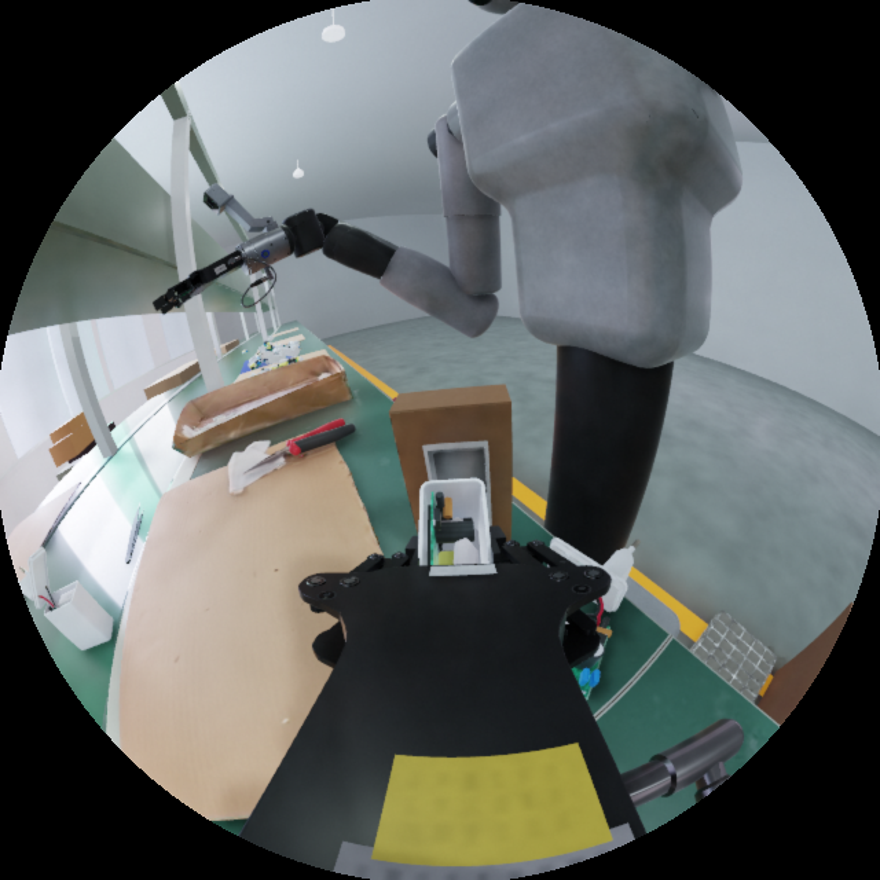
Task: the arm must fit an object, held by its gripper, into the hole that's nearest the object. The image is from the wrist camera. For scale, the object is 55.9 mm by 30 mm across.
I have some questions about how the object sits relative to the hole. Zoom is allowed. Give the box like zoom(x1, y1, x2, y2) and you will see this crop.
zoom(370, 420, 550, 600)
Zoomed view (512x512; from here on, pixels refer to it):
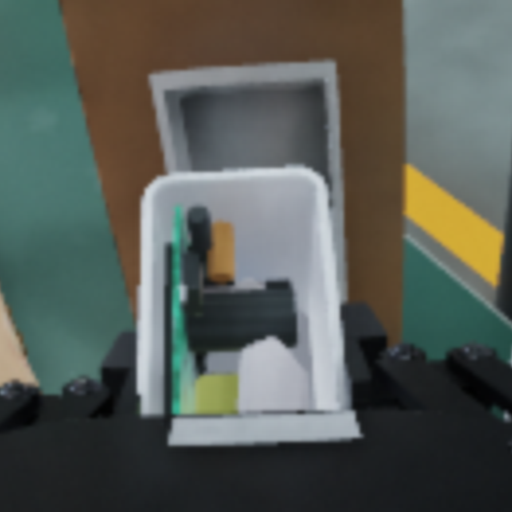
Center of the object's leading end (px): (241, 249)
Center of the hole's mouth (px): (257, 201)
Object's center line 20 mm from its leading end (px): (245, 345)
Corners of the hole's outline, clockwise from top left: (162, 88), (325, 77), (337, 294), (200, 301)
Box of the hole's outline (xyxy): [162, 77, 337, 301]
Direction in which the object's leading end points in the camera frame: [-0.01, -0.76, 0.65]
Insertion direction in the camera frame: [0.08, -0.49, 0.87]
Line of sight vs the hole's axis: 39 degrees
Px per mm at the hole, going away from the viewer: 3.8
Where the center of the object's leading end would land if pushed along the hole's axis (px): (244, 199)
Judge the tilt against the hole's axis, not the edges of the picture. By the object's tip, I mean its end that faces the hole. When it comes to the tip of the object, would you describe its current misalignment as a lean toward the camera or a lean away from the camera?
Toward
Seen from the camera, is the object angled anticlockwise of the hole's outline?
No
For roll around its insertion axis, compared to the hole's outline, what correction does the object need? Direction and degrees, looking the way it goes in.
Counterclockwise 3°
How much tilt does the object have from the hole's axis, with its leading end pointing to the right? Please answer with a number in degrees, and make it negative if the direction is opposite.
-5
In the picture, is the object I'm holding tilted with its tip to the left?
Yes
